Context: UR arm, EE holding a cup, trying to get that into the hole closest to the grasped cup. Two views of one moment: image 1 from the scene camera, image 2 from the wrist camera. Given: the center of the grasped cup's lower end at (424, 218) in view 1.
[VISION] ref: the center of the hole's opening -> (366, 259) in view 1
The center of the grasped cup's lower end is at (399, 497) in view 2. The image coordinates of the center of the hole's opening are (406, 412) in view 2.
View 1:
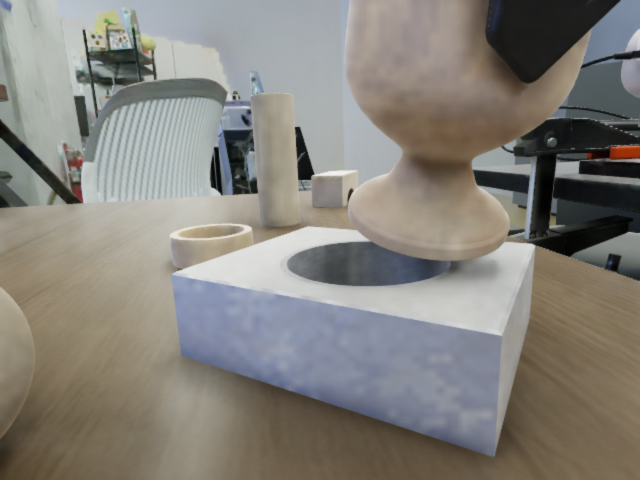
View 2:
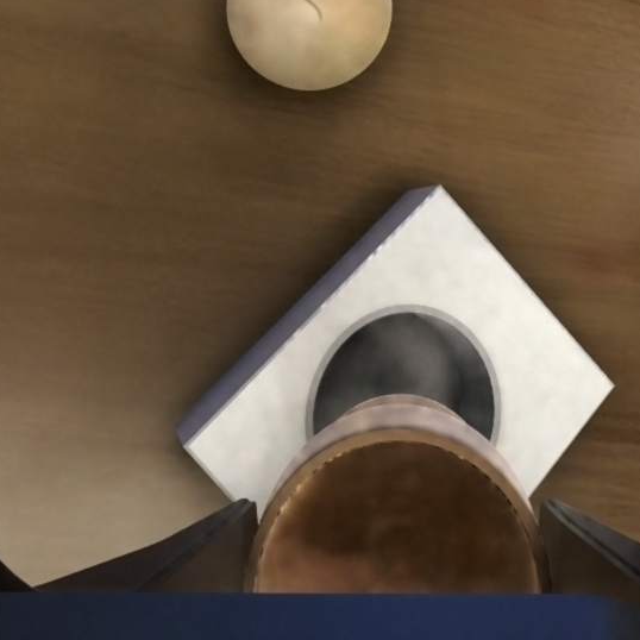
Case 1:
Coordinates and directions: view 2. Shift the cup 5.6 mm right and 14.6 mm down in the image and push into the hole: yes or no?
No. That move goes the wrong way. Tilt the cup's tail end 19° right, pivoting on its leading end. Shift the cup 5.6 mm right and 14.6 mm up in the image. Then guide it straight in.
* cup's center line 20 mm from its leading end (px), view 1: (438, 145)
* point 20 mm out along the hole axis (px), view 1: (365, 187)
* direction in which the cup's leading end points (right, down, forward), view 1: [-0.03, 0.85, 0.52]
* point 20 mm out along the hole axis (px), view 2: (438, 429)
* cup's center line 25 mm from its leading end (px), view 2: (398, 532)
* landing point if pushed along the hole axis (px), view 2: (383, 484)
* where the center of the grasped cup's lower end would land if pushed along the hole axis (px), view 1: (424, 259)
